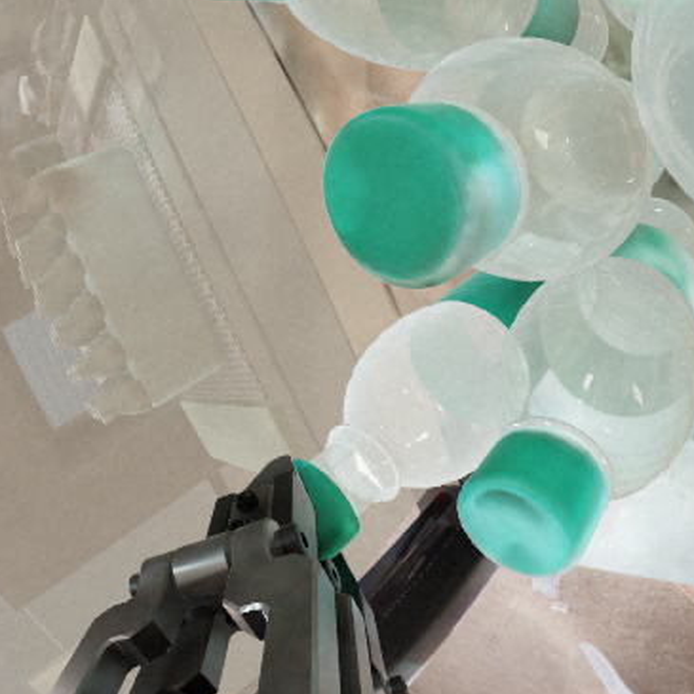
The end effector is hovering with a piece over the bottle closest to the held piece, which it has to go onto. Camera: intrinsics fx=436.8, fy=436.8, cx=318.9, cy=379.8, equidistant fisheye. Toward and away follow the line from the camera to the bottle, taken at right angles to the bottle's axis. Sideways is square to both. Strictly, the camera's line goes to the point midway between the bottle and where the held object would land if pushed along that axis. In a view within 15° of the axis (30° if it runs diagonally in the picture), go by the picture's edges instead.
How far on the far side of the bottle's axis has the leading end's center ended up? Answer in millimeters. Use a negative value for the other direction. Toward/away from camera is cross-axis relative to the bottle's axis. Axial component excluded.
-7.4
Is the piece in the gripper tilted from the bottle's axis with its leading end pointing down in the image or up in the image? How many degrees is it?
down, 1°
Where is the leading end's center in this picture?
(323, 498)
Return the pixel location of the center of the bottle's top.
(329, 493)
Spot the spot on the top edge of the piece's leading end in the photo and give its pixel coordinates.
(291, 460)
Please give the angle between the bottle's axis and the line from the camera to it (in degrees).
67°
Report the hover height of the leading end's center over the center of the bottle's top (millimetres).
5.5 mm
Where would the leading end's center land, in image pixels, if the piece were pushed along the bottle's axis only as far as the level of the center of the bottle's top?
(336, 487)
